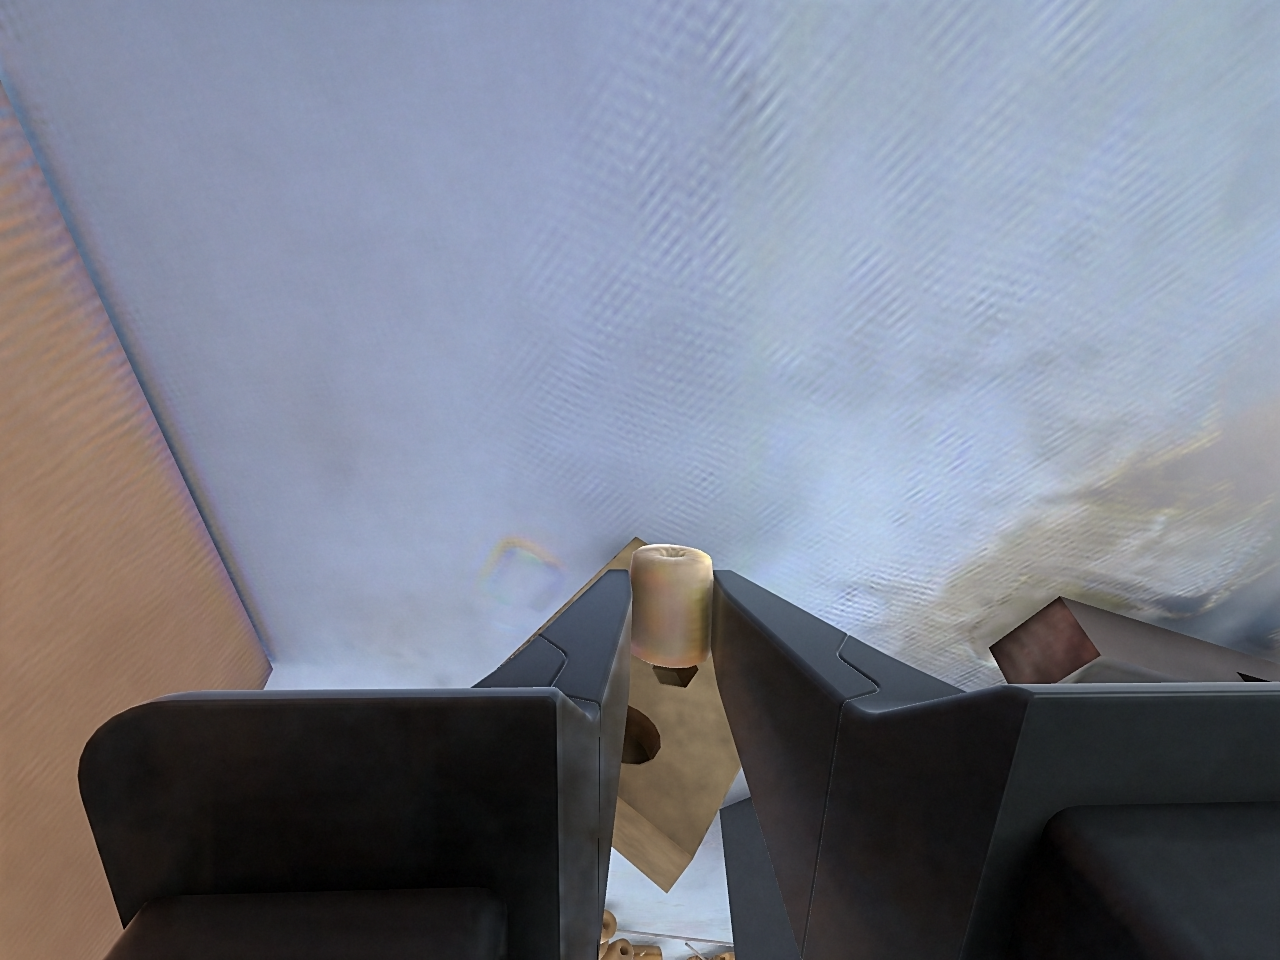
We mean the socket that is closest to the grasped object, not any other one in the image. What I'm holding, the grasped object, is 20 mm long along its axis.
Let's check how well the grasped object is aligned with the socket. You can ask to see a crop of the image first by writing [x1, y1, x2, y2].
[470, 530, 820, 880]
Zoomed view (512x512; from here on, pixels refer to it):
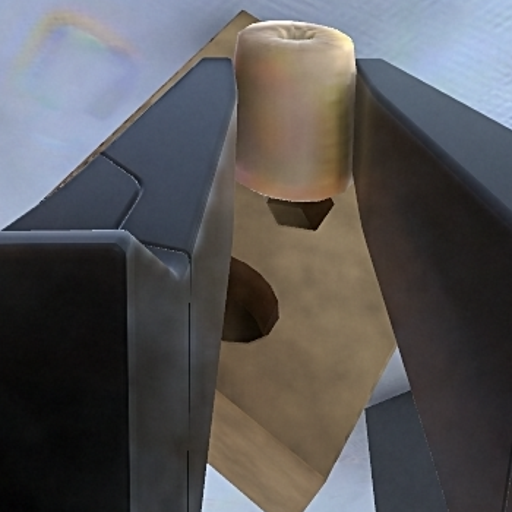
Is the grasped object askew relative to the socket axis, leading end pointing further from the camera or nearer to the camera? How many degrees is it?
nearer, 22 degrees
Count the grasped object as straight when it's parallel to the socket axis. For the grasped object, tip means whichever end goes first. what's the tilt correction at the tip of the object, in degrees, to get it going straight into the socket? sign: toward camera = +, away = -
-22°
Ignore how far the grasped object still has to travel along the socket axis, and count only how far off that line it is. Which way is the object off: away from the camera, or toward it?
away
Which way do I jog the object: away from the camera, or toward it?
toward
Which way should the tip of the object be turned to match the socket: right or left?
Left
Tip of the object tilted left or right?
Right
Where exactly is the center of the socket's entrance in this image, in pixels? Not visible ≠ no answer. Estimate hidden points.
(224, 295)
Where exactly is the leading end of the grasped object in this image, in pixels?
(288, 175)
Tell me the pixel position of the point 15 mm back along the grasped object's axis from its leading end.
(293, 68)
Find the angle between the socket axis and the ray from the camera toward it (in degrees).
28 degrees
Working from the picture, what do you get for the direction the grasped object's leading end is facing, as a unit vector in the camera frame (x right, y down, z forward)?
[-0.03, 0.97, 0.26]
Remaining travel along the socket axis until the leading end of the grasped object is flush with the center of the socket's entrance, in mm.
33.1 mm
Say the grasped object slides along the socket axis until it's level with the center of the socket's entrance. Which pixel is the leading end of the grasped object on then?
(241, 296)
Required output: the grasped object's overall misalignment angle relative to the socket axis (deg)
27 degrees
